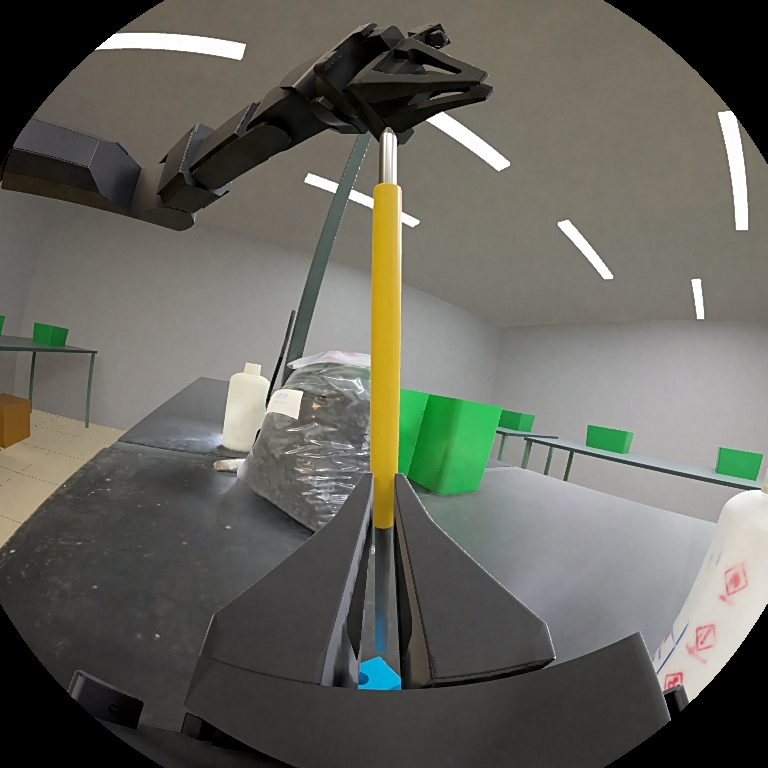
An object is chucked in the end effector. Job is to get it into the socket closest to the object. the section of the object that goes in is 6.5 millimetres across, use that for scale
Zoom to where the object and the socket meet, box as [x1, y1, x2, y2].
[310, 590, 420, 700]
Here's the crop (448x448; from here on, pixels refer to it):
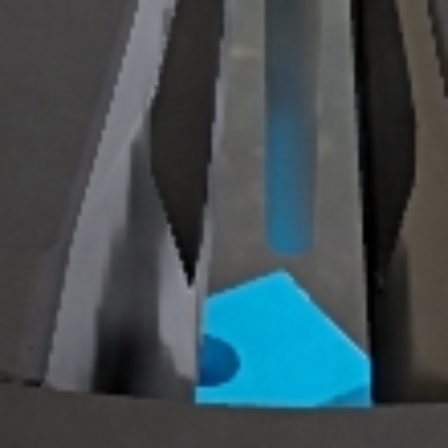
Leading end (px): (290, 240)
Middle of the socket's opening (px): (202, 360)
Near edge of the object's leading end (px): (286, 258)
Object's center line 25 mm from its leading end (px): (292, 142)
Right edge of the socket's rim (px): (239, 368)
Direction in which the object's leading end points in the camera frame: [-0.01, 0.99, 0.13]
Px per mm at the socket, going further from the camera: 5.0
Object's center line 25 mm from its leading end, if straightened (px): (325, 124)
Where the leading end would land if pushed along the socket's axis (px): (262, 329)
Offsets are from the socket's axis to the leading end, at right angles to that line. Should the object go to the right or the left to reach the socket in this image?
The left
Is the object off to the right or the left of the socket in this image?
The right
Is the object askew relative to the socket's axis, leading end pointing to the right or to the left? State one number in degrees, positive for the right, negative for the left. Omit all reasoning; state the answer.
+8
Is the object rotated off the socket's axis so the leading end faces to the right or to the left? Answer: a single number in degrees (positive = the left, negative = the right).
-8
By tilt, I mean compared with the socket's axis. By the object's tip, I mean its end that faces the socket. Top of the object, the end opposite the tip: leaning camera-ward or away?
Camera-ward
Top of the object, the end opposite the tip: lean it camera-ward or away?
Away
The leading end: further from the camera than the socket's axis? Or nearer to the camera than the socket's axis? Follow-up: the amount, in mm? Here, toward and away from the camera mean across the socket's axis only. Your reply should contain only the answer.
9.0 mm further
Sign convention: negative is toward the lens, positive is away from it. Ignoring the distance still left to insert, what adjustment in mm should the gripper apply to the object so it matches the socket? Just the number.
-9.0
